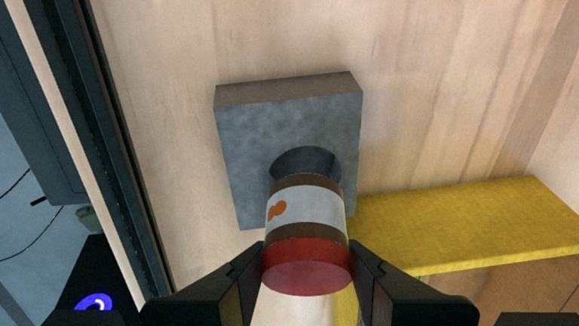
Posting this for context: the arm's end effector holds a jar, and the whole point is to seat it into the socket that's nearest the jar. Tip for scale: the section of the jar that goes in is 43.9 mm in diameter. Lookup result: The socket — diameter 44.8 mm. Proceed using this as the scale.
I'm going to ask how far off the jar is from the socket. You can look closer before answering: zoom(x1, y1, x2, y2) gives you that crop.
zoom(210, 10, 460, 260)
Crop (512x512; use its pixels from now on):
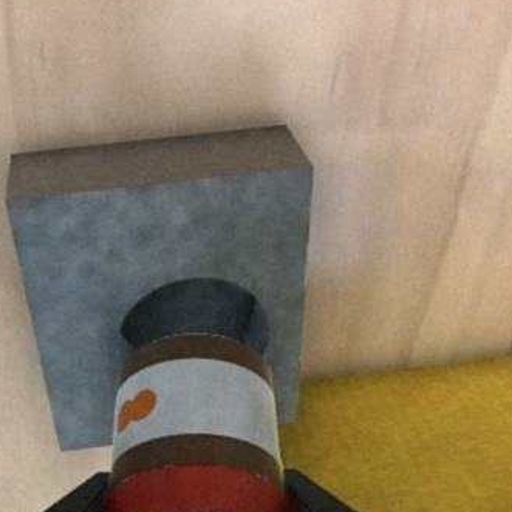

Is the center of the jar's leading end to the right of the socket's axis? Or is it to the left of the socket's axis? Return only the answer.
left

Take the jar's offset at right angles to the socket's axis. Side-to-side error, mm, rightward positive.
-2 mm

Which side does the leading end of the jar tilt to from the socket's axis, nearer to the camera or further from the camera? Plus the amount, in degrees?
11° nearer

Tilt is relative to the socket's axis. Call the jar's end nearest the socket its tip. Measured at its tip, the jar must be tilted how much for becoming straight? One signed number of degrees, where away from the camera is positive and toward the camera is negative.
+11°

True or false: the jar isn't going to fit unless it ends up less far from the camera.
True

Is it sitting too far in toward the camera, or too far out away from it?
Too far out away from it

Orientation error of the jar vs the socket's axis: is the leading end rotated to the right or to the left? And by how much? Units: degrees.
10° right
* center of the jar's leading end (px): [194, 376]
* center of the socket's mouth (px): [193, 341]
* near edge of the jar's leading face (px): [180, 330]
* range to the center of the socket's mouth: 20.9 cm
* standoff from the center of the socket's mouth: 8 mm
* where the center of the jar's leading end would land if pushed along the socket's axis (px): [190, 359]
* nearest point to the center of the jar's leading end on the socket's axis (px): [197, 358]
